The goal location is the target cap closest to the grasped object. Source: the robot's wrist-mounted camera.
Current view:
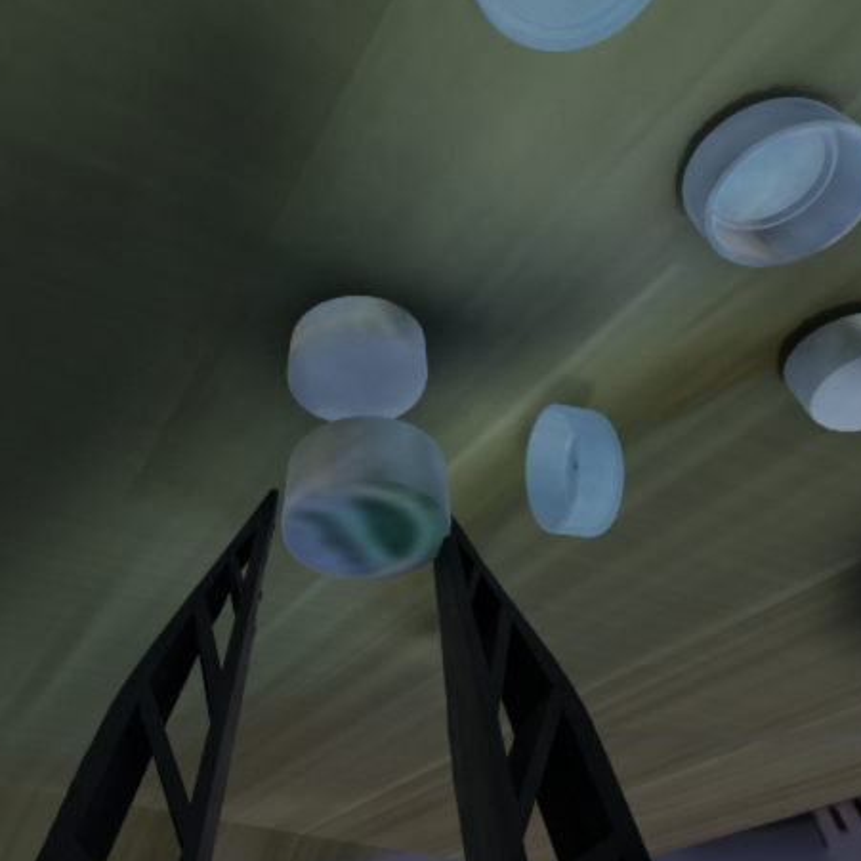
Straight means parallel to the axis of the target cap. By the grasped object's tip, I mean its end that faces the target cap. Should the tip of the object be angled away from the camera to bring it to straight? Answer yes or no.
no
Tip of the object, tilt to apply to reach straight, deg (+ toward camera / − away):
4°
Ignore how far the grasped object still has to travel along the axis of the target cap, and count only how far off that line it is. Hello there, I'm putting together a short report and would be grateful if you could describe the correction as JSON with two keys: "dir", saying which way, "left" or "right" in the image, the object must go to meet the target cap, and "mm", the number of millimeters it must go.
{"dir": "left", "mm": 2.9}
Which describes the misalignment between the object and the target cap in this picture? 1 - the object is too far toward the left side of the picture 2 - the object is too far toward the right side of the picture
2
